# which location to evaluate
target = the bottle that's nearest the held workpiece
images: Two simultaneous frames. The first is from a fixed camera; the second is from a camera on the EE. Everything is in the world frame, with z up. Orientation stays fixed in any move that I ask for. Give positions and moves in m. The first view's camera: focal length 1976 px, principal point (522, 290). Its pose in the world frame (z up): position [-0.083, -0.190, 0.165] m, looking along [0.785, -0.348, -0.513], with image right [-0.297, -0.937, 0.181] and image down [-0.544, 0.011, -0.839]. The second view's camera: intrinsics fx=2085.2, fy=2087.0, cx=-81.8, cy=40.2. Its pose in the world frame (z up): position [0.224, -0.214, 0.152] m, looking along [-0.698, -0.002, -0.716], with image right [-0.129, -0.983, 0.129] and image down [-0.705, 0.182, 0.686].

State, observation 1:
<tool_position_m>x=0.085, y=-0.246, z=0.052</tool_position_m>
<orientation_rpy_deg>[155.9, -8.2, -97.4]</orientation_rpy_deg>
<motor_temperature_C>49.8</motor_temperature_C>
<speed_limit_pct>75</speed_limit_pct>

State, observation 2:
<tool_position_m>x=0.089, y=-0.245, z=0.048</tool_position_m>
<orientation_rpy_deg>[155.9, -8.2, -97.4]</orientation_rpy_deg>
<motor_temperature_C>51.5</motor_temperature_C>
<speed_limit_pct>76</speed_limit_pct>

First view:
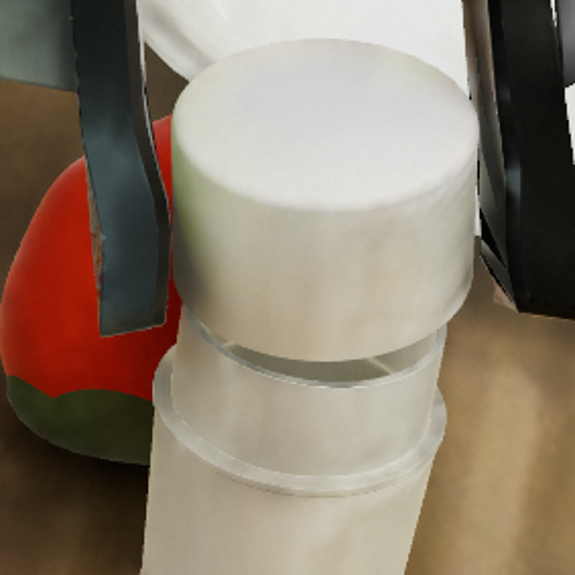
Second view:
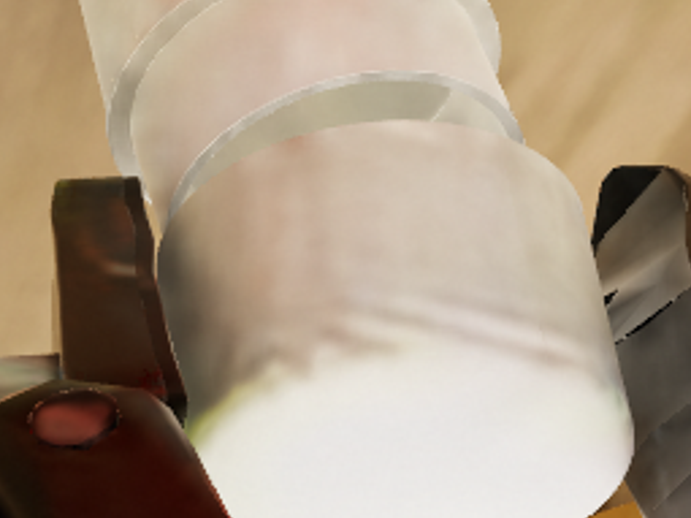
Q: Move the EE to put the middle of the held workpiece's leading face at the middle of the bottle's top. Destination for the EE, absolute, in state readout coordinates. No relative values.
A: x=0.089, y=-0.245, z=0.043

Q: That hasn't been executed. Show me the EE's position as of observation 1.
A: x=0.085, y=-0.246, z=0.052
